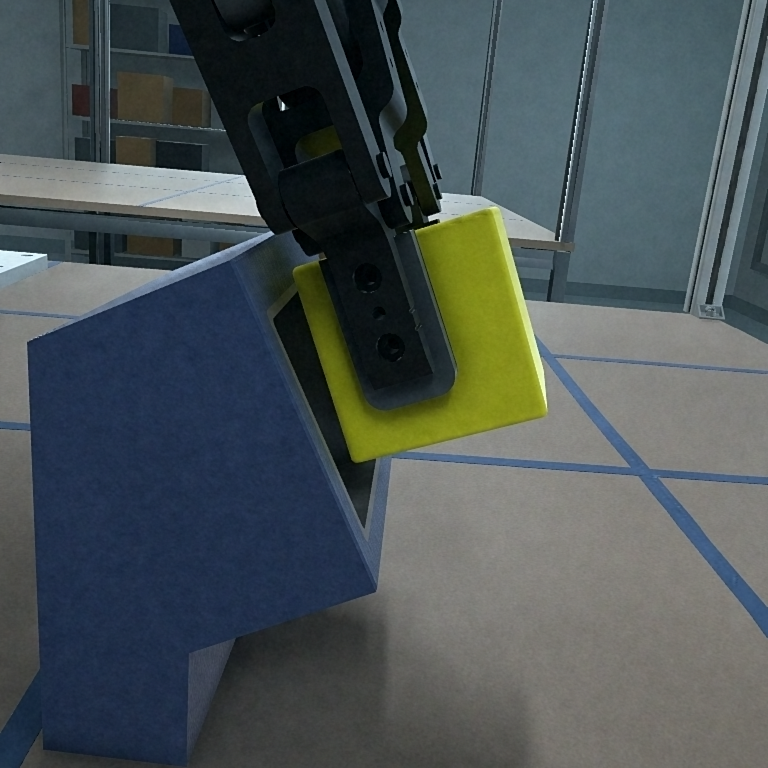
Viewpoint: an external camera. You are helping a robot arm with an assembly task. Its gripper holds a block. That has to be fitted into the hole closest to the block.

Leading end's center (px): [343, 351]
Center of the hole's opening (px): [332, 395]
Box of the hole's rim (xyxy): [272, 281, 377, 531]
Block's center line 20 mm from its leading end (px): [413, 331]
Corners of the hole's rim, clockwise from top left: [306, 281], [377, 450], [364, 531], [272, 319]
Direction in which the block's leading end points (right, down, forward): [-0.94, 0.25, 0.22]
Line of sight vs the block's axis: 75°
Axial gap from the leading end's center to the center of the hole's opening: 6.1 mm
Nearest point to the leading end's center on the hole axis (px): [353, 387]
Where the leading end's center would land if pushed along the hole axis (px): [322, 359]
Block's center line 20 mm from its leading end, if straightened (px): [412, 325]
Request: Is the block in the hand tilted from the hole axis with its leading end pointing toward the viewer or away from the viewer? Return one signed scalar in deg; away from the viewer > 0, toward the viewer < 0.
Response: 5
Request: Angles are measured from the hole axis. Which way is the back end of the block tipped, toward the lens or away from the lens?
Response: Toward the lens
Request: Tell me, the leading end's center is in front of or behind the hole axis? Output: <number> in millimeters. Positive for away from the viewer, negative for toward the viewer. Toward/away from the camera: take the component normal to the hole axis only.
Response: 4.0
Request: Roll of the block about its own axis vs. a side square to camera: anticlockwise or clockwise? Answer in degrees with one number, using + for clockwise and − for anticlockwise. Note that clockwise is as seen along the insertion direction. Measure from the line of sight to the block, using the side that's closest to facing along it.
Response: -7
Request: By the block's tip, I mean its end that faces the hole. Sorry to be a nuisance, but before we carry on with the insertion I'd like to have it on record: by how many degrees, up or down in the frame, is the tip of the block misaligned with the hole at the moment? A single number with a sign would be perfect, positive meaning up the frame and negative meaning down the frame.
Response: +5°
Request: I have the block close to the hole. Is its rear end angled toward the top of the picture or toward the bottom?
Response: Bottom
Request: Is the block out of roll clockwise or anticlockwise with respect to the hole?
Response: Clockwise
